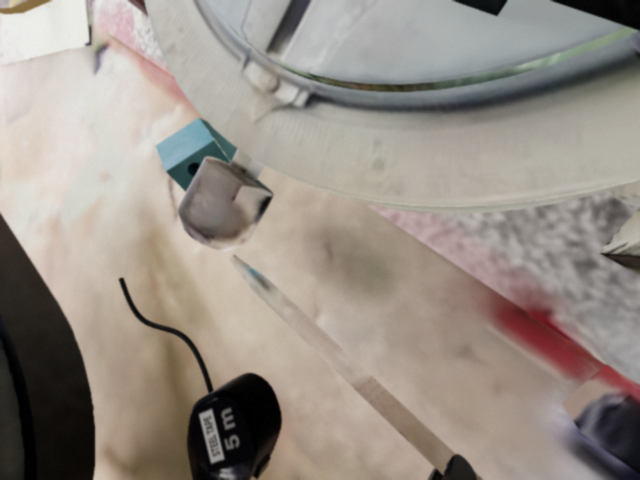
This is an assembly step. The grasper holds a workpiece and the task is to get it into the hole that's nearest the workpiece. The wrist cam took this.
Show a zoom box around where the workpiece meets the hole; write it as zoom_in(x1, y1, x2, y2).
zoom_in(140, 120, 340, 320)
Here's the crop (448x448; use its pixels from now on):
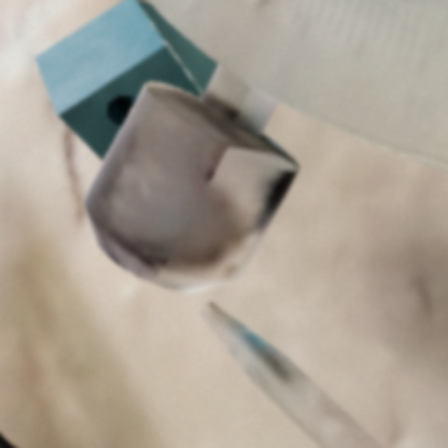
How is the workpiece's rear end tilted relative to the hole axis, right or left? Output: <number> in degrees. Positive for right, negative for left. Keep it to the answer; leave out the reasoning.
+17
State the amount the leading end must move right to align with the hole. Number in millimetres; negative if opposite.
+3.5
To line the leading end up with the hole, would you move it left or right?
Right
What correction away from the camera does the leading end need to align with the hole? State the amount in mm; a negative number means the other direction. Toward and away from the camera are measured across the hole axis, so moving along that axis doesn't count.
-3.9
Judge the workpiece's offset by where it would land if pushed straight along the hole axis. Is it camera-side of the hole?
No.
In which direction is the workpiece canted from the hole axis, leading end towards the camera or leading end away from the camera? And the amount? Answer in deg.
14° towards
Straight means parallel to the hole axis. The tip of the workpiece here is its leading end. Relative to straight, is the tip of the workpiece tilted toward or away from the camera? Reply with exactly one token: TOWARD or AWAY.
TOWARD
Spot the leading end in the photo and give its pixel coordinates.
(207, 309)
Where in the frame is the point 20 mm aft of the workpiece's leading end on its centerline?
(269, 368)
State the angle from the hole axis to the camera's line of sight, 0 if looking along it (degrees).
30
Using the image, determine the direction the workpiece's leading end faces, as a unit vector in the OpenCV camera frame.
[-0.74, -0.59, 0.32]
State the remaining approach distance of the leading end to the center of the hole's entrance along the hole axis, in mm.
80.7 mm
